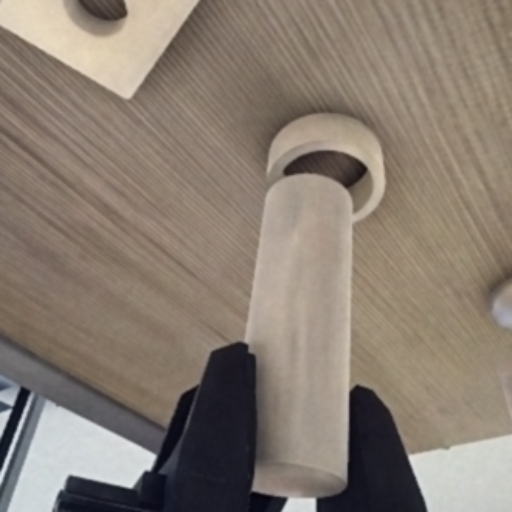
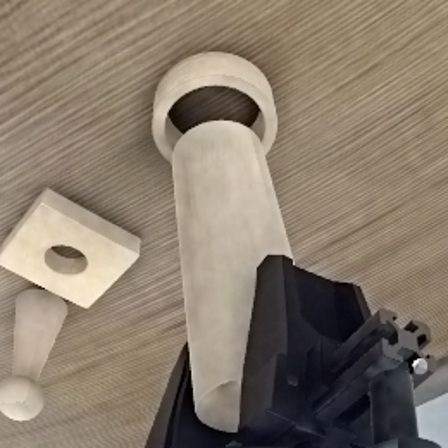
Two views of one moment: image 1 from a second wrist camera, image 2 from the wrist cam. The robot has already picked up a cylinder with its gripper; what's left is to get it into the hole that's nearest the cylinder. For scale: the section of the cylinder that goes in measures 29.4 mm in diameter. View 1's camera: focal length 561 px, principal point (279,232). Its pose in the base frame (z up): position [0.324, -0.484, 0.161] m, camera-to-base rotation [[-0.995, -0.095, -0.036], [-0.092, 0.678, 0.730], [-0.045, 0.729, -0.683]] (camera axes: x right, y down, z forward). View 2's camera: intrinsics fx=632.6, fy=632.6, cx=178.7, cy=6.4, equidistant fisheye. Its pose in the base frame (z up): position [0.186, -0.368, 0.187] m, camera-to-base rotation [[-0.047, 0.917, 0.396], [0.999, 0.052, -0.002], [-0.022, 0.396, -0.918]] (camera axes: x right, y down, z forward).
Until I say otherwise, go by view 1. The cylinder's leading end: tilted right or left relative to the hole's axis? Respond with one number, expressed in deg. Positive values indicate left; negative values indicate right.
-3.1

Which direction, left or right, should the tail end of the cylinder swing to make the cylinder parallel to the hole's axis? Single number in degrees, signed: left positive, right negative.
-3.1

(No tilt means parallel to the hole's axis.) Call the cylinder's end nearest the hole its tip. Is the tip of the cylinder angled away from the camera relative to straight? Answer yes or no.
no

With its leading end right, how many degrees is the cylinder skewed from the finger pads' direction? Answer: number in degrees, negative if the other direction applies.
-0.4

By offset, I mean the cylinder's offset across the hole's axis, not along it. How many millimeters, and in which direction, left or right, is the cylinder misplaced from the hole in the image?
5.6 mm, left

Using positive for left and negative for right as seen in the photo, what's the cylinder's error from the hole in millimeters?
+5.6 mm
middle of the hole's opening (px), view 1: (325,188)
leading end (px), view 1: (308,202)
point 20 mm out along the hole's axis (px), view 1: (326,230)
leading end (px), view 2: (217,155)
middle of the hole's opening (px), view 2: (214,129)
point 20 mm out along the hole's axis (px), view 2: (216,166)
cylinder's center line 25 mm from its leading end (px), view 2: (227,209)
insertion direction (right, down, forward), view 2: [0.02, -0.40, 0.92]
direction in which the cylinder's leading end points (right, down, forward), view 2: [-0.07, -0.44, 0.90]
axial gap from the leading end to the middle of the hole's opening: 6.7 mm
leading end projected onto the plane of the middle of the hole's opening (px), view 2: (216,143)
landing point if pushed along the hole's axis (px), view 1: (309,188)
